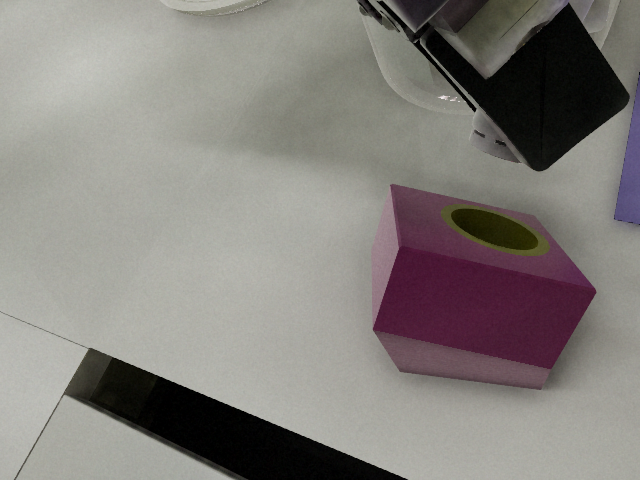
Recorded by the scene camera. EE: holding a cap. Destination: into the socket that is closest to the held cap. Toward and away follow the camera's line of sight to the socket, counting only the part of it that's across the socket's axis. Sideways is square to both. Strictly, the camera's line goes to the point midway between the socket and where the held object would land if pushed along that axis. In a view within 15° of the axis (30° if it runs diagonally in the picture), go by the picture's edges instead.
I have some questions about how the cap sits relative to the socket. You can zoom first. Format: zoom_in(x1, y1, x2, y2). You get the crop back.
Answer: zoom_in(400, 70, 620, 290)
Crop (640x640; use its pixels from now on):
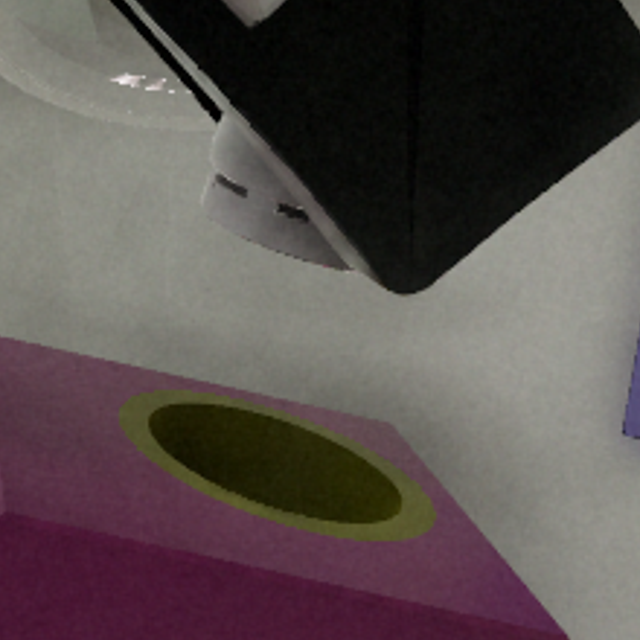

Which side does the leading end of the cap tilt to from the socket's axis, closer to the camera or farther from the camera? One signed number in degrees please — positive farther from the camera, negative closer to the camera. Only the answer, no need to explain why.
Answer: 1

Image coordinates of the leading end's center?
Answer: [321, 236]

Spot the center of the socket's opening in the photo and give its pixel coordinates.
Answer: [272, 458]

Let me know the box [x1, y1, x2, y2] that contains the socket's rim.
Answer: [148, 402, 401, 523]

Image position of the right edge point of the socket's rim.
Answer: [402, 505]

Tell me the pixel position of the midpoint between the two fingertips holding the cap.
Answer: [411, 120]

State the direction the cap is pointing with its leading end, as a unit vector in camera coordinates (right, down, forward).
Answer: [-0.18, 0.86, 0.48]

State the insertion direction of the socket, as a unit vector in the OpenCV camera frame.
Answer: [-0.20, 0.87, 0.46]

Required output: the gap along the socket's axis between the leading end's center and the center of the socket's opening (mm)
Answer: 20.2 mm

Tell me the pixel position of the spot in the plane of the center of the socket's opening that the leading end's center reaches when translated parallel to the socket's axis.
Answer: [235, 447]
